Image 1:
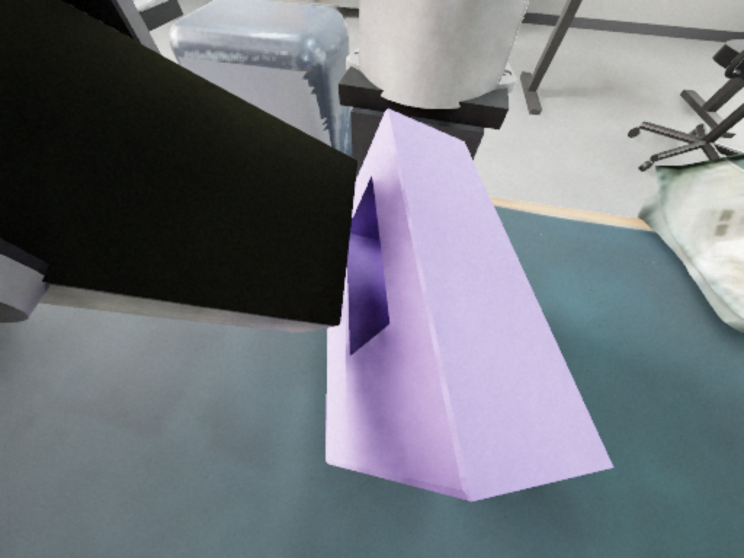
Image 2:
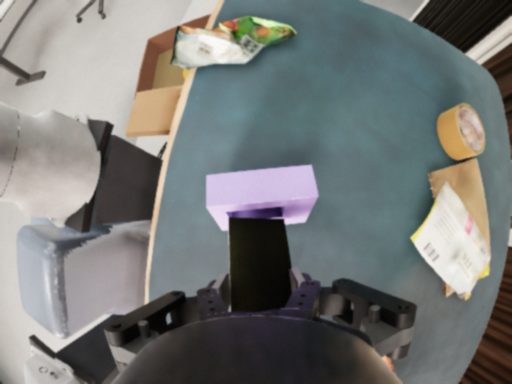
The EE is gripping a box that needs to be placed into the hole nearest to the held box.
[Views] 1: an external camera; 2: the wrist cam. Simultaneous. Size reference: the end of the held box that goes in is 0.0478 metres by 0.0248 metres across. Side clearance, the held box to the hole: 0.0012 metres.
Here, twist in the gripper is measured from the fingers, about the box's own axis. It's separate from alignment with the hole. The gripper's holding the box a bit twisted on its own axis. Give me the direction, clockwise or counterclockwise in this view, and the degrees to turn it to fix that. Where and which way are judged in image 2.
Counterclockwise, 14°
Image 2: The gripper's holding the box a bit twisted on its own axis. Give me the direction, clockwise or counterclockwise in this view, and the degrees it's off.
Clockwise, 14°
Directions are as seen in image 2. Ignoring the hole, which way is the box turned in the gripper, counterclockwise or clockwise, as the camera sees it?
It's turned clockwise in the gripper.
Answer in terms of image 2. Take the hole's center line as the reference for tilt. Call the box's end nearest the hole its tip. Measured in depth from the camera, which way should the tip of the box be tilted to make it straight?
Toward the camera
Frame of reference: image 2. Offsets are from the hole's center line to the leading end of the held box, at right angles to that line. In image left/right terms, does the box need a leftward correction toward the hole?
No
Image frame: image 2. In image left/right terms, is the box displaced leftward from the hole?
Yes
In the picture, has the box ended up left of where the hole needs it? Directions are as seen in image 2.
Yes
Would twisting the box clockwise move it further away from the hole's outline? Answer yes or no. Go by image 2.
Yes
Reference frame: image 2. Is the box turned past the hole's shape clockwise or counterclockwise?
clockwise
